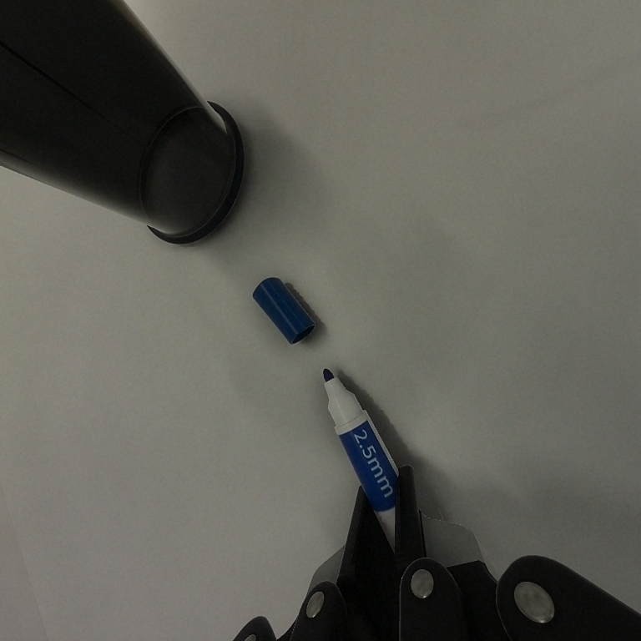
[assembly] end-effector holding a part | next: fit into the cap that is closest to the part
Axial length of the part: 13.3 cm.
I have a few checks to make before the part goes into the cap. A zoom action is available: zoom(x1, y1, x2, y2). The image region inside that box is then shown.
zoom(250, 280, 400, 430)
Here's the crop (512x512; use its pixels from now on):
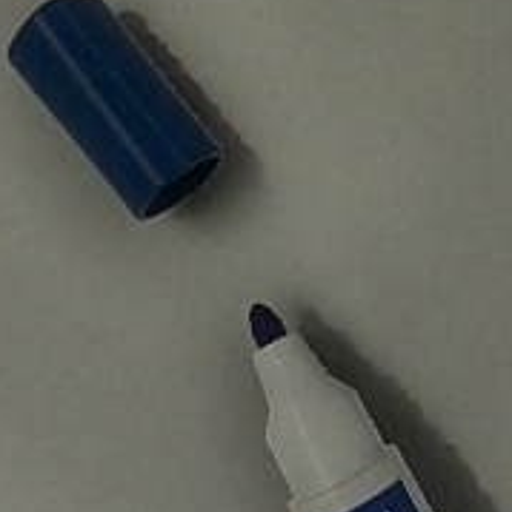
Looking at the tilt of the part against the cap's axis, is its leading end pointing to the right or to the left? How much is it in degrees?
right, 11 degrees
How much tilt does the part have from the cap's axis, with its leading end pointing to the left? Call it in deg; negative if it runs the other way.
-11
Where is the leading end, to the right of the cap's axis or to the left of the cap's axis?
left
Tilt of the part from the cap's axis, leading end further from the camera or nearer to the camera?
further
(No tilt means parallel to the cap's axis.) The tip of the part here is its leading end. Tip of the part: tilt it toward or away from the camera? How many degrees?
Toward, 7°
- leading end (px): (254,303)
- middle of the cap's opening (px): (182,187)
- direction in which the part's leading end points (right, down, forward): [-0.45, -0.83, 0.34]
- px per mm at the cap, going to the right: 6.9
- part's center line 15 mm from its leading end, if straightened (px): (325,392)
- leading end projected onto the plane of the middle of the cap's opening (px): (169,196)
